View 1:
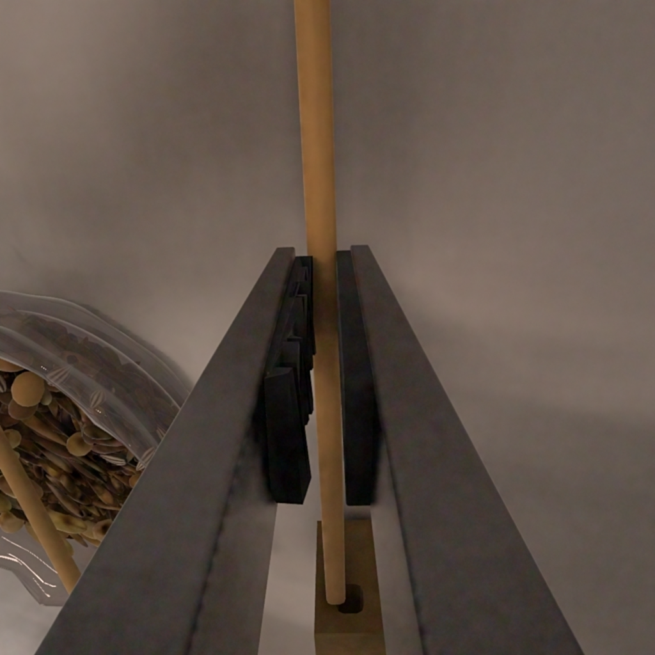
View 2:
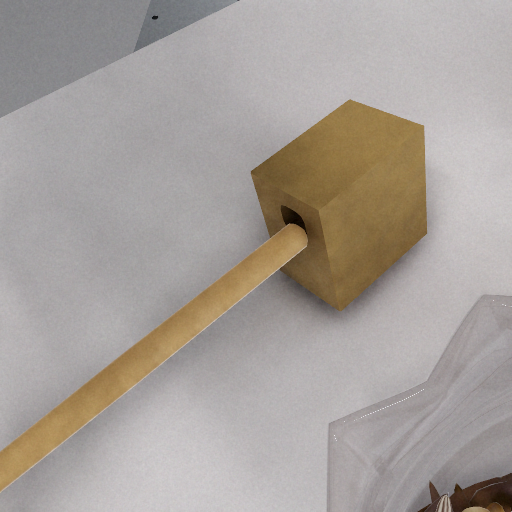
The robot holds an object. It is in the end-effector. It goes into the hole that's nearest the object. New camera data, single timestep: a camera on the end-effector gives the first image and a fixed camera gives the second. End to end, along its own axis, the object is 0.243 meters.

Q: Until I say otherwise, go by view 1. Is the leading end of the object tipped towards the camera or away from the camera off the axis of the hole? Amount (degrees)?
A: 1° away
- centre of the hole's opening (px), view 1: (349, 598)
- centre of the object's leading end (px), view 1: (335, 595)
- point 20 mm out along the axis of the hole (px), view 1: (349, 565)
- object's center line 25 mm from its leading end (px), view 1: (334, 554)
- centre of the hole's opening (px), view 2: (293, 221)
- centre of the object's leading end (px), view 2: (300, 233)
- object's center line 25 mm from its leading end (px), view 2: (234, 285)
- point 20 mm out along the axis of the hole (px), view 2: (242, 262)
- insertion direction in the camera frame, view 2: [0.74, -0.59, 0.33]
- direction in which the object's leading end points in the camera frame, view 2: [0.74, -0.58, 0.34]
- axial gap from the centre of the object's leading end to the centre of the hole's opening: 2.2 mm
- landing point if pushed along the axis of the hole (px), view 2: (305, 228)
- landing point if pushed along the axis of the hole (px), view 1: (335, 598)

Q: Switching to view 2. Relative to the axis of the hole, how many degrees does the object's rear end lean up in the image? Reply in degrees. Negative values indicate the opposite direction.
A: 0
